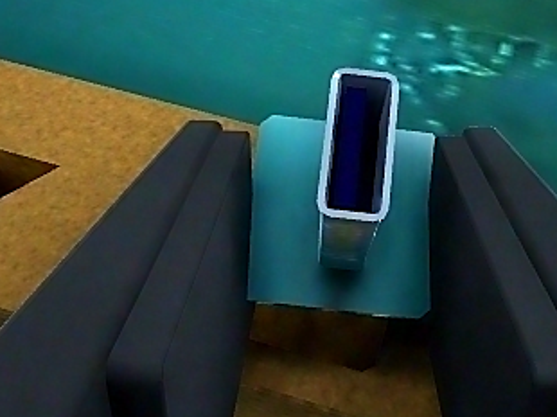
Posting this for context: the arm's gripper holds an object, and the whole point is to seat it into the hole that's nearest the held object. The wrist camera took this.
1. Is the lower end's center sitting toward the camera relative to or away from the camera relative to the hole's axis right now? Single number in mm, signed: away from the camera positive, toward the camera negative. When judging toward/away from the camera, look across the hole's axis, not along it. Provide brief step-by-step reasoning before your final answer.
Lower end at [342, 219], hole at [312, 271]
Gap along the axis ≈ 12.3 mm
Pushed straight in, it lands at [336, 274]
Its miss has a component of 0.7 px toward the camera
Scale that way ≈ 6.31 px/mm
Offset = 0.7 / 6.31 = 0.1 mm
=> -0.1
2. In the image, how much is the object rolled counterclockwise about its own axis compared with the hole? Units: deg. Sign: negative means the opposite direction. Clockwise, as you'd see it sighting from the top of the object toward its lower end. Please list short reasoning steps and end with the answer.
Across its lower end, its midline runs from [250, 208] to [433, 229]
Matched to the hole, that would run from [254, 191] to [430, 246]
So it's rolled about 11° counterclockwise
=> 11
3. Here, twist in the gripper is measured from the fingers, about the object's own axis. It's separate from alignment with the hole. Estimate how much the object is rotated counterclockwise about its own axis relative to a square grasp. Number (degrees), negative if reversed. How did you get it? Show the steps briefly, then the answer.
Across its lower end, its midline runs from [250, 208] to [433, 229]
Square in the fingers, that would run from [249, 216] to [433, 221]
So it's rolled about 5° clockwise
=> -5
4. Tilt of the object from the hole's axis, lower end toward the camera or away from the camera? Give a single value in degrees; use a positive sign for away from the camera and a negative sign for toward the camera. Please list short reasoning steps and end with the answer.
Lower end at [342, 219]
20 mm back along its center line: [353, 153]
If it were straight, that would be at [356, 90]
The difference has a component of 53.9 px toward the camera
At about 7.78 px/mm, that's 53.9 / 7.78 = 6.9 mm
Its top leans asin(6.9 / 20) = 20° that way, so its lower end points away from the camera
=> 20
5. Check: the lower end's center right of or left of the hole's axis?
right
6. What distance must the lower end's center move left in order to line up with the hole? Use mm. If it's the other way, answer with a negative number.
3.3
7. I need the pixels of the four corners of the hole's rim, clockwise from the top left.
[261, 185], [414, 226], [373, 375], [195, 322]
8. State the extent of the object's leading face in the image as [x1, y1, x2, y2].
[236, 122, 439, 323]
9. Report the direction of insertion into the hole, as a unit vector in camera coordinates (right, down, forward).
[-0.07, 0.58, 0.81]
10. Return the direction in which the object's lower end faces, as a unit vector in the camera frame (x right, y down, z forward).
[-0.06, 0.26, 0.96]
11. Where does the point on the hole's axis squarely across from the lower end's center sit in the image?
[315, 216]
